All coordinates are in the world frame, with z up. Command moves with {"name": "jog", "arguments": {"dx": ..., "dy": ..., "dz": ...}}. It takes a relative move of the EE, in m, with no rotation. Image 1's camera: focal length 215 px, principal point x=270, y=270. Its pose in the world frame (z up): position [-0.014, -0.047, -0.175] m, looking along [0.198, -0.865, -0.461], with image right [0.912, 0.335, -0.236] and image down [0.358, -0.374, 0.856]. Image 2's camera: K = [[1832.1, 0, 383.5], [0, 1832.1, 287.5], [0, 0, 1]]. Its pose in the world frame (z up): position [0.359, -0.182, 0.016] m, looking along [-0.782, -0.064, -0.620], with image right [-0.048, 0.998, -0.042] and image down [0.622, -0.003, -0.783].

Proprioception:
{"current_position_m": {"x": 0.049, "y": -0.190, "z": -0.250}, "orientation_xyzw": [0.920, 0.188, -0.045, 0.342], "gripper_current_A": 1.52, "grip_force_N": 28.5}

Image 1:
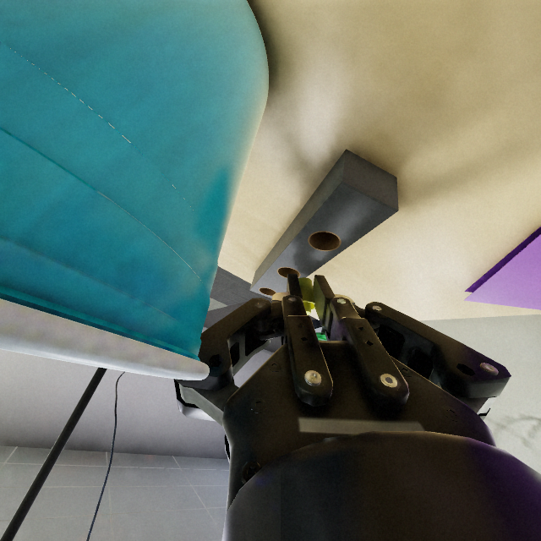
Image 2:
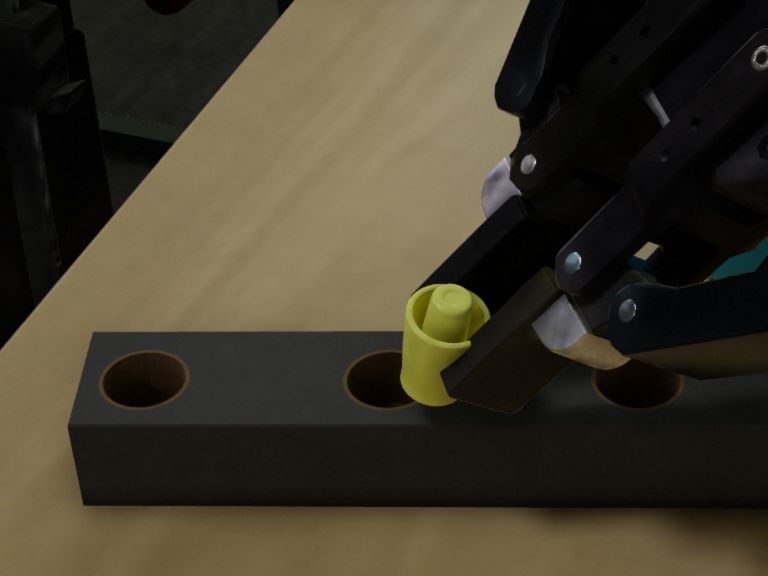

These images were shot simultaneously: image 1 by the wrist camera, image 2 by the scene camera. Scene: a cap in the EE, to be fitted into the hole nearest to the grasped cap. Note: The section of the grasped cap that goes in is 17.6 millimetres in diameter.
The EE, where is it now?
{"x": 0.049, "y": -0.190, "z": -0.250}
